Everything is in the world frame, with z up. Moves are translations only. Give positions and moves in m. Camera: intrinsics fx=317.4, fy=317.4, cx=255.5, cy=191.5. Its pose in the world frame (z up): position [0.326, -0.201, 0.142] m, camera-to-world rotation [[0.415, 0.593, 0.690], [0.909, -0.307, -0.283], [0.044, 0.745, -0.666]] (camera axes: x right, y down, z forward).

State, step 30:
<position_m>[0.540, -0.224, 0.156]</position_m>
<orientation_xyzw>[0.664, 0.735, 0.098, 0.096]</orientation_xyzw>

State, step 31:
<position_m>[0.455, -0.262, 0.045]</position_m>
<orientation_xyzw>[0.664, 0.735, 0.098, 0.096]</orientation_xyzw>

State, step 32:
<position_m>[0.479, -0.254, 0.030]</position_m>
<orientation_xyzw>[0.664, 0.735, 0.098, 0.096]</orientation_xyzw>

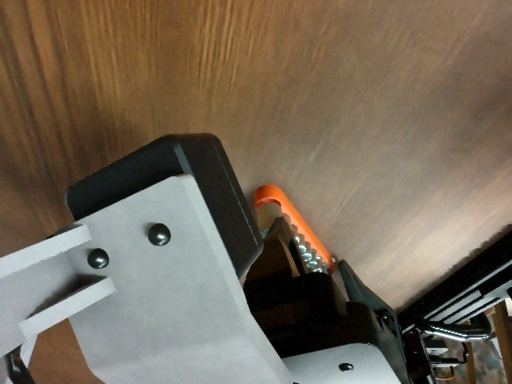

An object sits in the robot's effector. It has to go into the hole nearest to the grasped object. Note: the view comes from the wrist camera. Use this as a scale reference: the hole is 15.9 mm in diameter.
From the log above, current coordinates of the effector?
[0.479, -0.254, 0.030]

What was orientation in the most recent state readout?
[0.664, 0.735, 0.098, 0.096]

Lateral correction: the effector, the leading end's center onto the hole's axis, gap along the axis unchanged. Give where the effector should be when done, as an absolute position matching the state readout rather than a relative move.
[0.479, -0.254, 0.030]

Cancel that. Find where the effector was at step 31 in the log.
[0.455, -0.262, 0.045]
